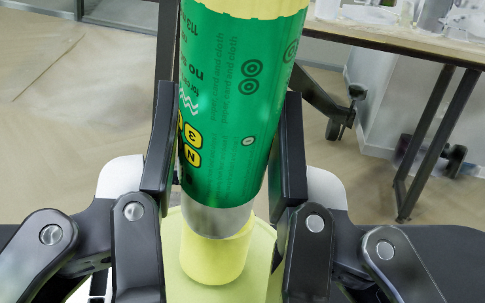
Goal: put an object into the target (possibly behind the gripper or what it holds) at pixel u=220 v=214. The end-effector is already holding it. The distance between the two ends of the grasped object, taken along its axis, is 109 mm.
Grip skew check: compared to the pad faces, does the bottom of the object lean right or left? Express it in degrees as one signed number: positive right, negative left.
0

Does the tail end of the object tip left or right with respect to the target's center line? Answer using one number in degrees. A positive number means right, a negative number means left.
-1

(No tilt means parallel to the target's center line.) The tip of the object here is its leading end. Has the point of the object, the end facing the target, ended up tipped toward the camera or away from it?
Away from it

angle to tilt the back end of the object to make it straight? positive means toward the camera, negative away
-15°

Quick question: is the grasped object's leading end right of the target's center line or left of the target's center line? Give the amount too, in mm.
2.0 mm left

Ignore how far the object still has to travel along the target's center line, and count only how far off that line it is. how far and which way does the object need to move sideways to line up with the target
2.0 mm right

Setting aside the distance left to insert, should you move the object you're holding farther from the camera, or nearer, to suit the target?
Farther

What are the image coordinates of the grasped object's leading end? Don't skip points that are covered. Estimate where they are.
[215, 212]

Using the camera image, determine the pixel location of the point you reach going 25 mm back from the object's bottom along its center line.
[220, 172]

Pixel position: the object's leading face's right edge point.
[246, 217]

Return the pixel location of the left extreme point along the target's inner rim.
[188, 208]

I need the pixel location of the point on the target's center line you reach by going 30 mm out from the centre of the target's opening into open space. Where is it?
[230, 156]

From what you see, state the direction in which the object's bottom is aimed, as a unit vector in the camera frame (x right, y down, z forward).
[-0.12, 0.65, 0.75]

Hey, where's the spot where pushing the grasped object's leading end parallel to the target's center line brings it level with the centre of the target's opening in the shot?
[211, 235]
